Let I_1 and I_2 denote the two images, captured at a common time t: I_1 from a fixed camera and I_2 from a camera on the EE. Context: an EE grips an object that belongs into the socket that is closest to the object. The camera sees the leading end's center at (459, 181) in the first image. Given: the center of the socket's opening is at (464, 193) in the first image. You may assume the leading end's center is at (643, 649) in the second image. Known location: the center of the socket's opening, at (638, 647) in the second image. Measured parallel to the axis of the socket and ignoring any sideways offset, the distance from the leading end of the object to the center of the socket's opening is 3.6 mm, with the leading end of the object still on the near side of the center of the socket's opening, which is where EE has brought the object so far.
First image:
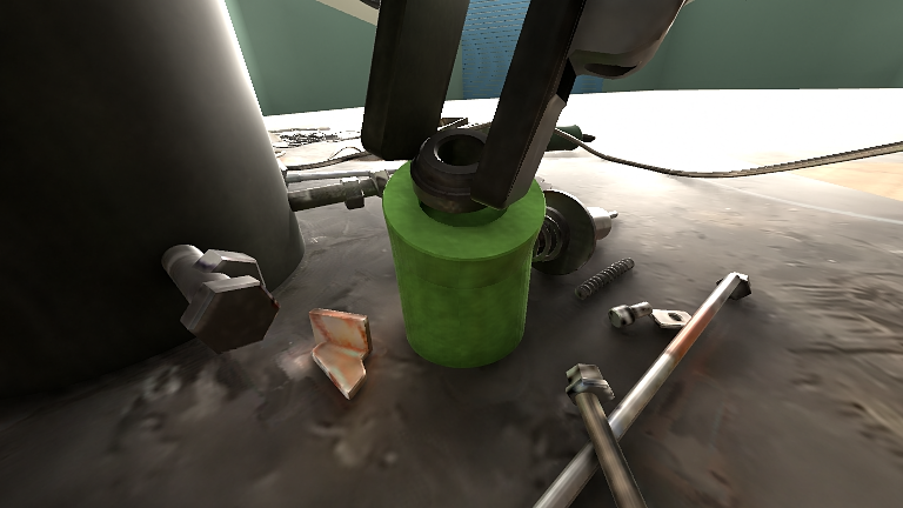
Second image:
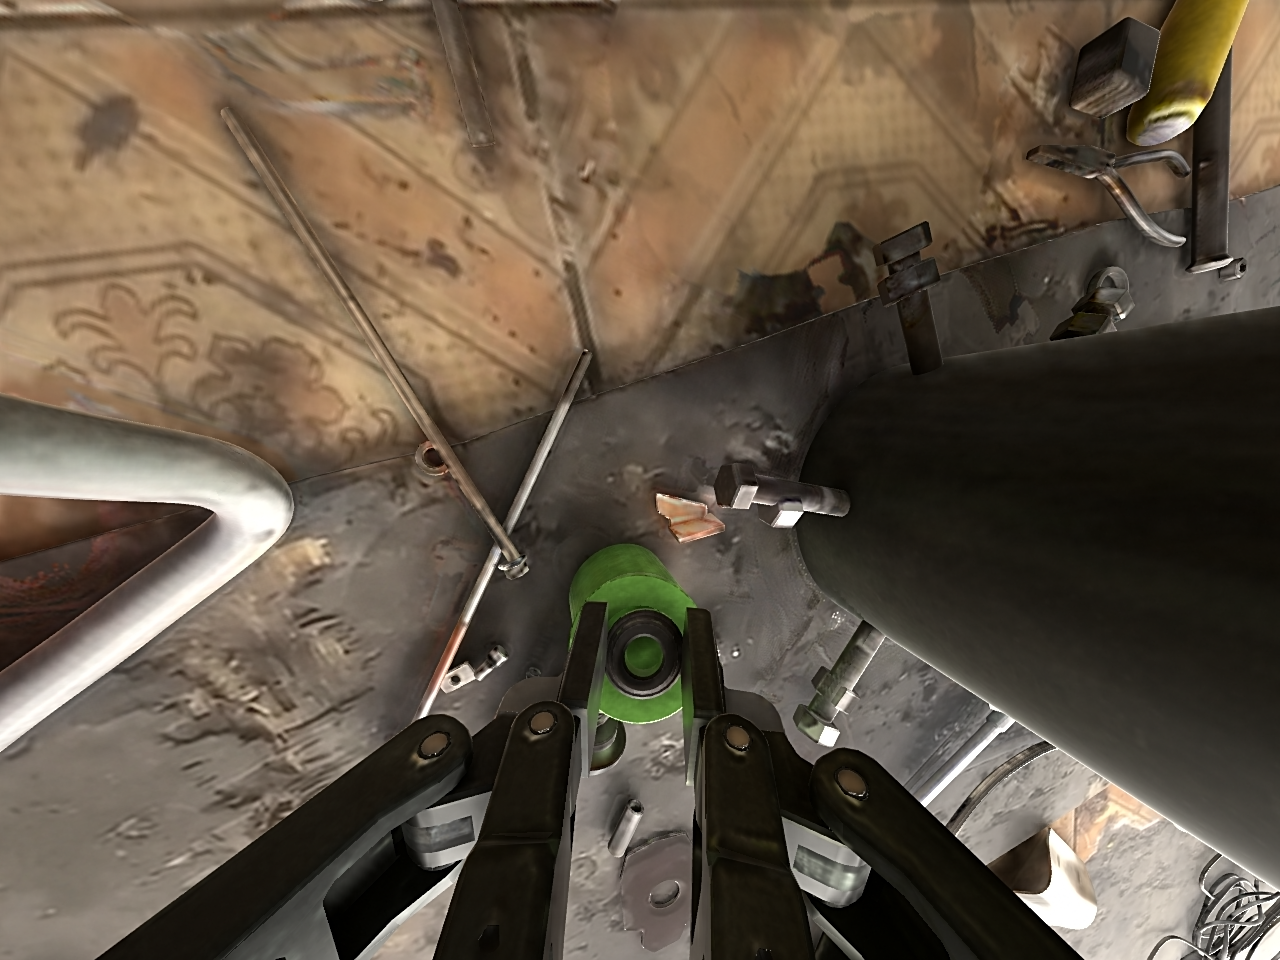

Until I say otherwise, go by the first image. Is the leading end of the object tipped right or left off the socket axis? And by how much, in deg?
right, 1°

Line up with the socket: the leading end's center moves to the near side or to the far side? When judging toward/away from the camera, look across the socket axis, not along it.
near side

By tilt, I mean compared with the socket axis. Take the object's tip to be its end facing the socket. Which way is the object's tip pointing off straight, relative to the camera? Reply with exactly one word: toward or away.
away

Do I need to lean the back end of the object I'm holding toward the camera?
No.
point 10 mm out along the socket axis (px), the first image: (466, 163)
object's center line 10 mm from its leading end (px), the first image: (460, 149)
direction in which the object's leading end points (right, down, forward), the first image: [0.01, 0.56, 0.83]
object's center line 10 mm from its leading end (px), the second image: (643, 656)
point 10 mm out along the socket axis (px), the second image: (638, 655)
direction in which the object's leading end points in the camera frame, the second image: [0.02, 0.23, 0.97]
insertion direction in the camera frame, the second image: [0.02, 0.17, 0.98]
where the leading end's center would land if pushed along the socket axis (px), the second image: (644, 647)
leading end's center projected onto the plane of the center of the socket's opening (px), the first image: (458, 191)
